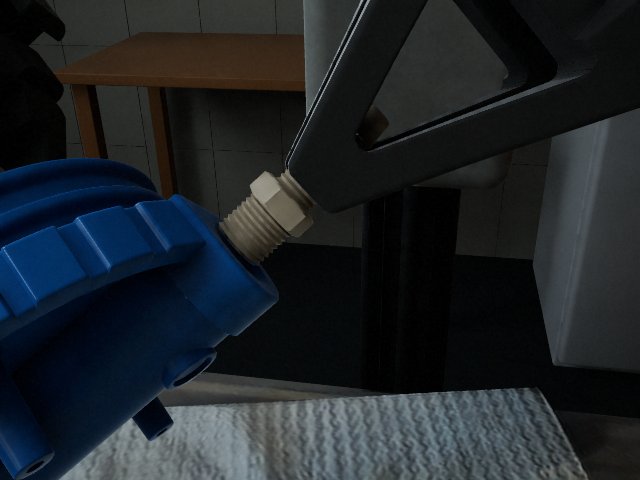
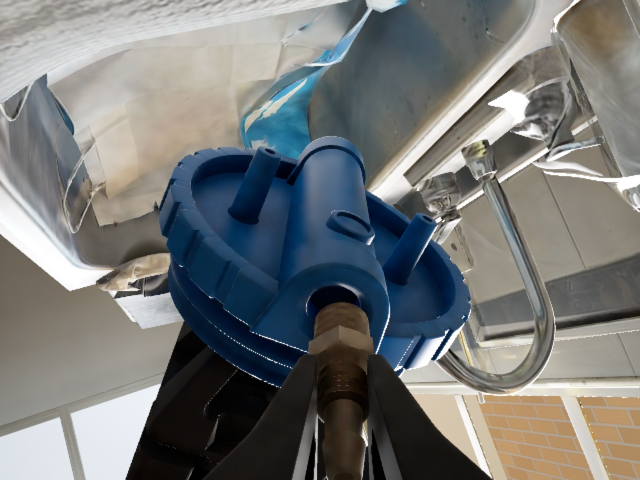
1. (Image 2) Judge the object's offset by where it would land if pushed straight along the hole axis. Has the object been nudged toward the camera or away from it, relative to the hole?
Away from it

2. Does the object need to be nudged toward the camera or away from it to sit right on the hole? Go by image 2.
Toward it

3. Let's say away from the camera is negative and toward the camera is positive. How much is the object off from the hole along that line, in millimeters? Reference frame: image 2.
-2.3 mm

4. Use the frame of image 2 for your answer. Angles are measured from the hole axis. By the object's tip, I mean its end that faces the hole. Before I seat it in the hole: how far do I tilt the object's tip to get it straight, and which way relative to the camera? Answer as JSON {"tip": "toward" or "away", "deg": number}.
{"tip": "away", "deg": 2}

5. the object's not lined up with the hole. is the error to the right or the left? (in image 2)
to the right
